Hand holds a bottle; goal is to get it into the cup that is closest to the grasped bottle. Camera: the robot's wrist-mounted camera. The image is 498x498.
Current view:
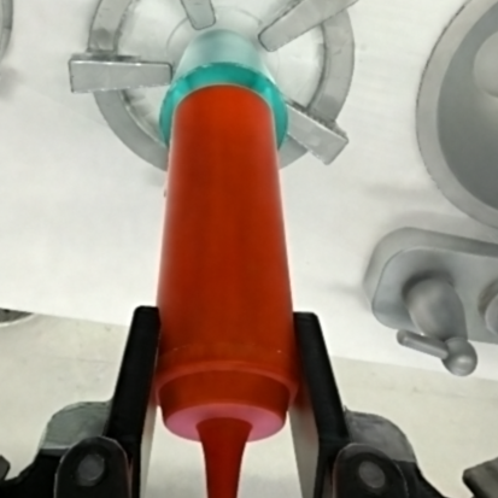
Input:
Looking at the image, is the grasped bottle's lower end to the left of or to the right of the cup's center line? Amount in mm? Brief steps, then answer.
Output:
Leading end at (223, 120), cup at (223, 123)
Gap along the axis ≈ 12.5 mm
Pushed straight in, it lands at (222, 106)
Its miss has a component of 0.4 px left
Scale that way ≈ 2.72 px/mm
Offset = 0.4 / 2.72 = 0.1 mm
Answer: 0.1 mm left

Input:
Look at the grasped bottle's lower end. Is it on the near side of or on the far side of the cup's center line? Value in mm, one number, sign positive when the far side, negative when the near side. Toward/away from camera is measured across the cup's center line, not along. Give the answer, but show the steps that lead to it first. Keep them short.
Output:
Leading end at (223, 120), cup at (223, 123)
Gap along the axis ≈ 12.5 mm
Pushed straight in, it lands at (222, 106)
Its miss has a component of 16.7 px to the near side
Scale that way ≈ 2.51 px/mm
Offset = 16.7 / 2.51 = 6.7 mm
Answer: -6.7

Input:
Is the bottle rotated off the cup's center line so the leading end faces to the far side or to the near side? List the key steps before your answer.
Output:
If it were straight, the bottle would be seen about 24° from end-on
It's seen about 46° from end-on
Its tail end leans 46 - 24 = 22° to the far side, so its leading end points to the near side
Answer: Near side

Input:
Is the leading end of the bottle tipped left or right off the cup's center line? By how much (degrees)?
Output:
2° right

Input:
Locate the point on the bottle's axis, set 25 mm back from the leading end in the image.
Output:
(223, 179)

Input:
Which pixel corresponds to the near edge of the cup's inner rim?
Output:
(220, 64)

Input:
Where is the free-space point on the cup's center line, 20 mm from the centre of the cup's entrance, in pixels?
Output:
(225, 148)

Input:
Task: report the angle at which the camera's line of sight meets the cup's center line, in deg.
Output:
24
